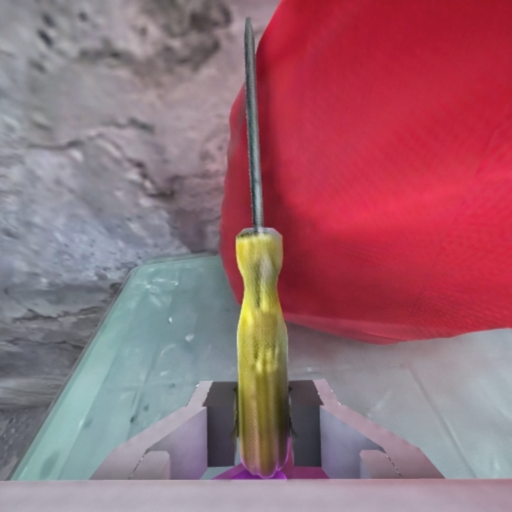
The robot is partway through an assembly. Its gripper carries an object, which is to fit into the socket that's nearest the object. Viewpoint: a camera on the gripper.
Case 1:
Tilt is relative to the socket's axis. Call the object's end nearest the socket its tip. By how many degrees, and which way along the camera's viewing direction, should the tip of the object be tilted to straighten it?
21° toward the camera
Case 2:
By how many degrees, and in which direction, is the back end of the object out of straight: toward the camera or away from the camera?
21°, toward the camera
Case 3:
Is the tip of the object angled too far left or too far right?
Too far left
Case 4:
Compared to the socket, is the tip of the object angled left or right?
Left.
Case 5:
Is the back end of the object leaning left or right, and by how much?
Right, 4°
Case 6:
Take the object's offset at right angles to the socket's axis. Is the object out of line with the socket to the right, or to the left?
right
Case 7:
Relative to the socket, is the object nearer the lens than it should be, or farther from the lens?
Farther
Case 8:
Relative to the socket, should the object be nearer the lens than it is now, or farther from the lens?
Nearer
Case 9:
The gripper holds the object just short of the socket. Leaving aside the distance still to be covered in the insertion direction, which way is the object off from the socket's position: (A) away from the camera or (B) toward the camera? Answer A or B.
A
